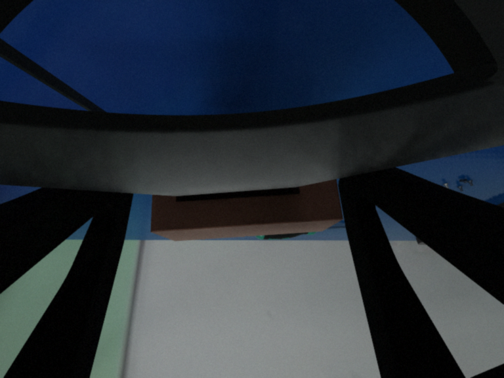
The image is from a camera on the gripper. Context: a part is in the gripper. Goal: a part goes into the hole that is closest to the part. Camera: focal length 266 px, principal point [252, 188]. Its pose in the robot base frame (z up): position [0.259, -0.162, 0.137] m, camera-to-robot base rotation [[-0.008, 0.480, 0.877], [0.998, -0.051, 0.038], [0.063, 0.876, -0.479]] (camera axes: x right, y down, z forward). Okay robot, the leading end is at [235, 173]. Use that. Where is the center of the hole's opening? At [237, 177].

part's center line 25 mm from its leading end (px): [235, 168]
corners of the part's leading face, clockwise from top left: [172, 159], [293, 151], [296, 187], [175, 196]
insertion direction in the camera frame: [0.01, 0.29, 0.96]
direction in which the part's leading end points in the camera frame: [-0.07, 0.04, 1.00]
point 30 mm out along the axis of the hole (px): [233, 157]
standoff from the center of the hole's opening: 1.1 cm
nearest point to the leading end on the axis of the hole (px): [235, 170]
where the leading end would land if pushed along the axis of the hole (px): [236, 179]
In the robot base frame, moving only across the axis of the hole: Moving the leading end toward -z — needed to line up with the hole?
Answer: yes
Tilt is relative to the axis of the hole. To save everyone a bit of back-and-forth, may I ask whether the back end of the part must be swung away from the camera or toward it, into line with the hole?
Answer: Away
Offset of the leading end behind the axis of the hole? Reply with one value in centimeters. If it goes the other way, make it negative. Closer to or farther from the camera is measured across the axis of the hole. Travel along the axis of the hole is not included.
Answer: -0.2
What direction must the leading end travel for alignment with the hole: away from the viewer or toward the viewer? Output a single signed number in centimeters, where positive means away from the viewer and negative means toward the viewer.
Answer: 0.2
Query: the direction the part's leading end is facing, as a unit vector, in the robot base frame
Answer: [0.89, -0.04, -0.45]
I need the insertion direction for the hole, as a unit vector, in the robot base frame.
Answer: [0.98, 0.03, -0.20]
